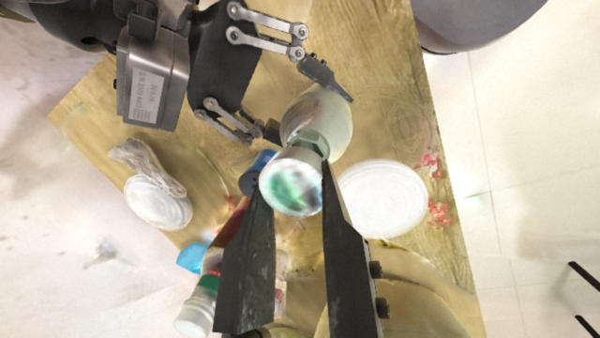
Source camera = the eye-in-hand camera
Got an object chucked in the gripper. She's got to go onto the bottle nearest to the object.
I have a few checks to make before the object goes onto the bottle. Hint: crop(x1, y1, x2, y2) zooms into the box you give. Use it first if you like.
crop(240, 120, 340, 220)
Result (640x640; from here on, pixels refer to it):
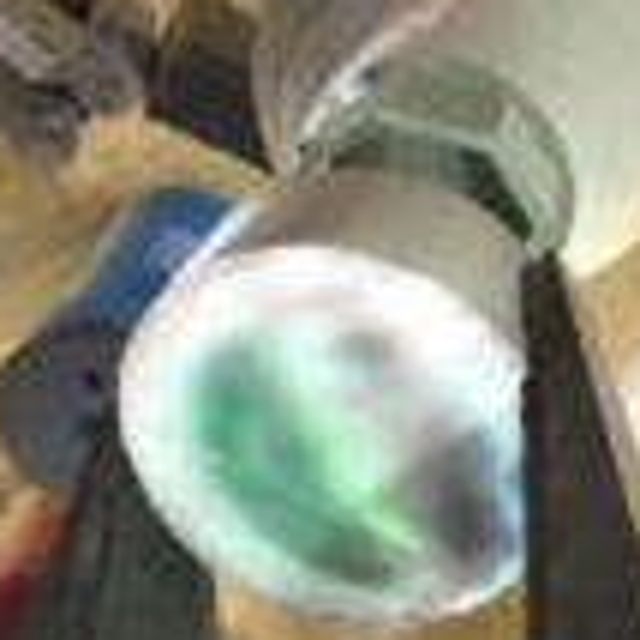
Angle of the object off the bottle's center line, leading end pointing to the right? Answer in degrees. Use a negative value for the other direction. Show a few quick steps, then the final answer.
Leading end at (376, 351)
10 mm back along its center line: (345, 425)
If it were straight, that would be at (351, 424)
The difference has a component of 5.3 px to the left
At about 14.46 px/mm, that's 5.3 / 14.46 = 0.4 mm
Its rear end leans asin(0.4 / 10) = 2° that way, so its leading end points to the right
Final answer: 2
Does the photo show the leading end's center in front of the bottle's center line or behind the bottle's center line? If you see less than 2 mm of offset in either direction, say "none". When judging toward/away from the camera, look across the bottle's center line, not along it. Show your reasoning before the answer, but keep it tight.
Leading end at (376, 351), bottle at (412, 245)
Gap along the axis ≈ 19.4 mm
Pushed straight on, it lands at (414, 242)
Its miss has a component of 3.7 px toward the viewer
Scale that way ≈ 10.09 px/mm
Offset = 3.7 / 10.09 = 0.4 mm
Final answer: none
